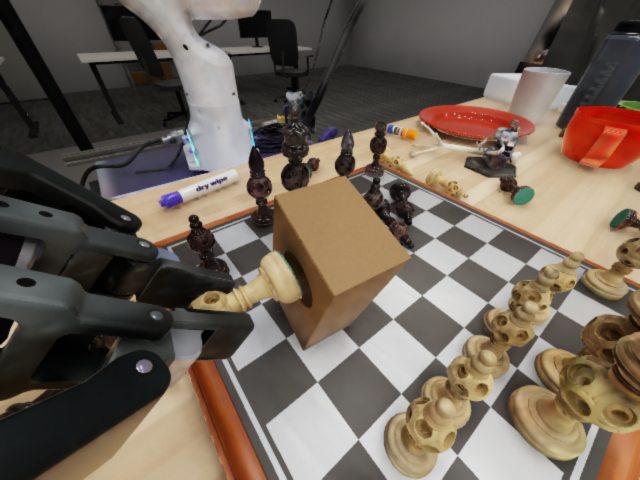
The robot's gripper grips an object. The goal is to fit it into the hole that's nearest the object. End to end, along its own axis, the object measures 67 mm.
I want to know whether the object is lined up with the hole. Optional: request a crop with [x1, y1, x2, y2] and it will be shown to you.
[190, 200, 350, 360]
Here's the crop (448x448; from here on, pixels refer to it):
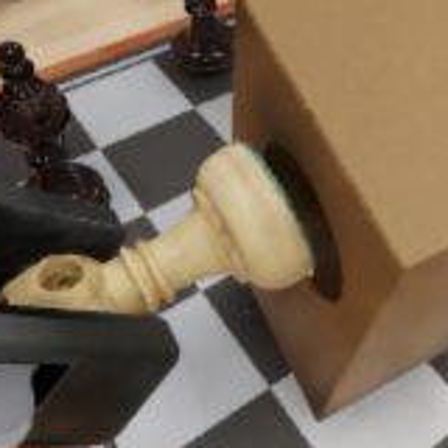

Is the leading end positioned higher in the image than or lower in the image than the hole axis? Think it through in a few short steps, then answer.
Leading end at (277,205), hole at (301,222)
Gap along the axis ≈ 3.6 mm
Pushed straight in, it lands at (294,198)
Its miss has a component of 25.1 px toward the top of the picture
Scale that way ≈ 5.22 px/mm
Offset = 25.1 / 5.22 = 4.8 mm
Final answer: Higher

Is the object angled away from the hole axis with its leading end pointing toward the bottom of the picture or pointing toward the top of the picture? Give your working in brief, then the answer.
Leading end at (277,205)
30 mm back along its center line: (128,289)
If it were straight, that would be at (120,271)
The difference has a component of 20.3 px toward the bottom of the picture
At about 5.77 px/mm, that's 20.3 / 5.77 = 3.5 mm
Its rear end leans asin(3.5 / 30) = 7° that way, so its leading end points toward the top of the picture
Final answer: Up

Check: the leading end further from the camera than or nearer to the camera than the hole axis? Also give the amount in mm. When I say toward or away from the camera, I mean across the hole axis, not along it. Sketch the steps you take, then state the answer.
Leading end at (277,205), hole at (301,222)
Gap along the axis ≈ 3.6 mm
Pushed straight in, it lands at (294,198)
Its miss has a component of 3.2 px nearer to the camera
Scale that way ≈ 1.41 px/mm
Offset = 3.2 / 1.41 = 2.3 mm
Final answer: 2.3 mm nearer

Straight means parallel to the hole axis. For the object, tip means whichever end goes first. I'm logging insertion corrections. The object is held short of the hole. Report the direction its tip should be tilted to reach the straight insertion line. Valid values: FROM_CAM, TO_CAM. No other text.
FROM_CAM

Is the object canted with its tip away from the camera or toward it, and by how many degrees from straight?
Tip toward the camera, 4°
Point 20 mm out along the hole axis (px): (203,265)
